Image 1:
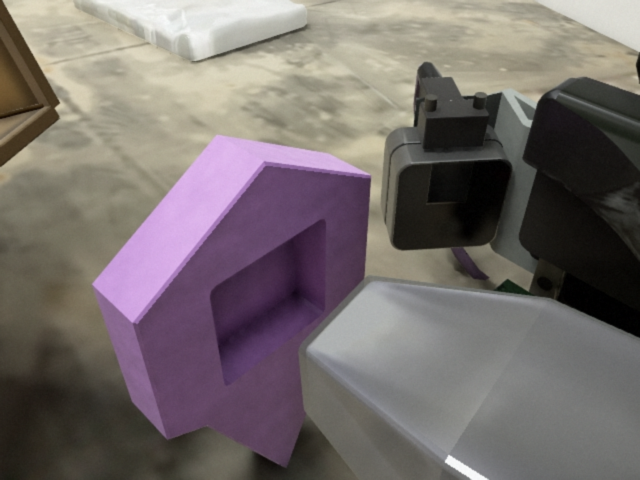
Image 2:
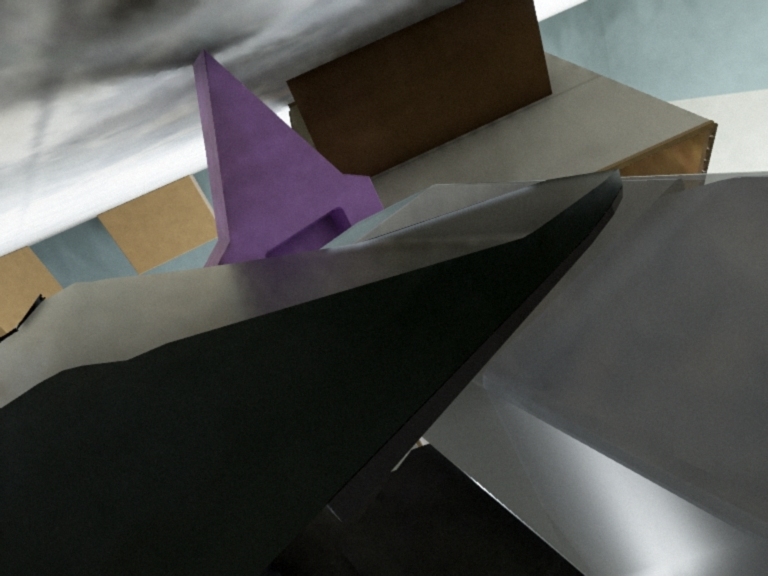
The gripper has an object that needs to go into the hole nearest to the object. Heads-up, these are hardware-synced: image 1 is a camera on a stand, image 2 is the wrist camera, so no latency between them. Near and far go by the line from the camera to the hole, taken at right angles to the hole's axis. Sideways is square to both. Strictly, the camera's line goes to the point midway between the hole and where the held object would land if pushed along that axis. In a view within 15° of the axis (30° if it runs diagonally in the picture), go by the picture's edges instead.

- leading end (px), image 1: (337, 343)
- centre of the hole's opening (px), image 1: (275, 302)
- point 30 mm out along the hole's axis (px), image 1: (354, 362)
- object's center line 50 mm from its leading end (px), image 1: (514, 447)
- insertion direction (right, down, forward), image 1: [-0.72, -0.45, 0.53]
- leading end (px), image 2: (347, 272)
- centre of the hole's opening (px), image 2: (325, 267)
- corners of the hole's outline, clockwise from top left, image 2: (262, 254), (340, 204), (377, 278), (310, 330)
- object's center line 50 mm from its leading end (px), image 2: (422, 300)
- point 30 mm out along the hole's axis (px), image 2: (362, 273)
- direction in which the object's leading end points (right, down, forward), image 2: [-0.51, -0.19, 0.84]
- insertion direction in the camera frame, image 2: [-0.59, -0.12, 0.80]
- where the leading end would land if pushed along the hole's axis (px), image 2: (321, 268)
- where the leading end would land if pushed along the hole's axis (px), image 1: (280, 301)

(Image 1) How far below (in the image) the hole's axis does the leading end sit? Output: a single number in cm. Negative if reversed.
-0.12

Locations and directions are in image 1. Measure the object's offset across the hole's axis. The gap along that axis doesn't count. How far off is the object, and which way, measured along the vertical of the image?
1.2 mm toward the top

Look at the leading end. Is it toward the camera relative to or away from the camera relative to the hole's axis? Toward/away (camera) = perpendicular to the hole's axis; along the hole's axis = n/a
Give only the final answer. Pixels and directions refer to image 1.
away

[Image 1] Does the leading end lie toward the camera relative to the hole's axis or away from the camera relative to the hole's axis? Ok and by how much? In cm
away, 0.17 cm

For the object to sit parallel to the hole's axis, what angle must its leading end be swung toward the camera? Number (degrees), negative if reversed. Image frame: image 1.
-3

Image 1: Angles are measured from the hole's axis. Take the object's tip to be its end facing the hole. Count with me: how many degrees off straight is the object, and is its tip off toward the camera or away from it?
3 degrees, toward the camera.

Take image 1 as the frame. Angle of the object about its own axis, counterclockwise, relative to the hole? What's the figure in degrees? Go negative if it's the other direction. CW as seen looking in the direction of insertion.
3

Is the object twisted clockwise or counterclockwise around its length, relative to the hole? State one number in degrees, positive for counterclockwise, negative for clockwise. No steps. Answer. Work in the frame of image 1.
3

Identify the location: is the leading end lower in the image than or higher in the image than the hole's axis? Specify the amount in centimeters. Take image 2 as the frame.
lower, 0.07 cm
